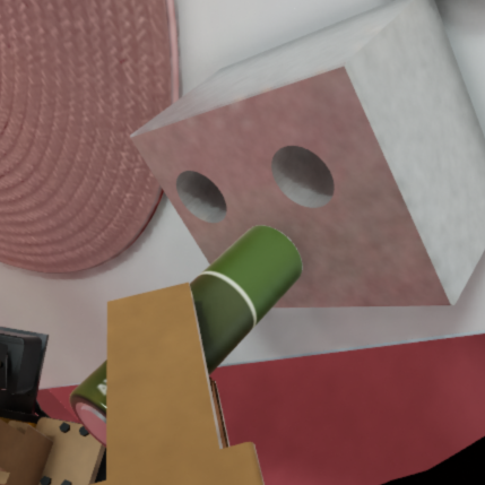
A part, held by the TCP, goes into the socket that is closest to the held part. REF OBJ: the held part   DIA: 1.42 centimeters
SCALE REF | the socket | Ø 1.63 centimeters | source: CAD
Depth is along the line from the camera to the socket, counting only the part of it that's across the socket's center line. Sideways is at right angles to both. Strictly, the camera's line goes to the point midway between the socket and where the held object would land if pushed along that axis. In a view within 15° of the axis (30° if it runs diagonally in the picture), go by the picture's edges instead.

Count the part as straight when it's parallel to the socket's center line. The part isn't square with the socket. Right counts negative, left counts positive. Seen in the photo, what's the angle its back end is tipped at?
3°

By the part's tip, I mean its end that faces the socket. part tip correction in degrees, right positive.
-3

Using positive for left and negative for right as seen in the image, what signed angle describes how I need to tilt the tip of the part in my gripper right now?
3°

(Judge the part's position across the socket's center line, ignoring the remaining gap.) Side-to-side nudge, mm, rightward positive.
-7 mm

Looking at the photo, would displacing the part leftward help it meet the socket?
Yes

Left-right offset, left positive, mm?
-7 mm
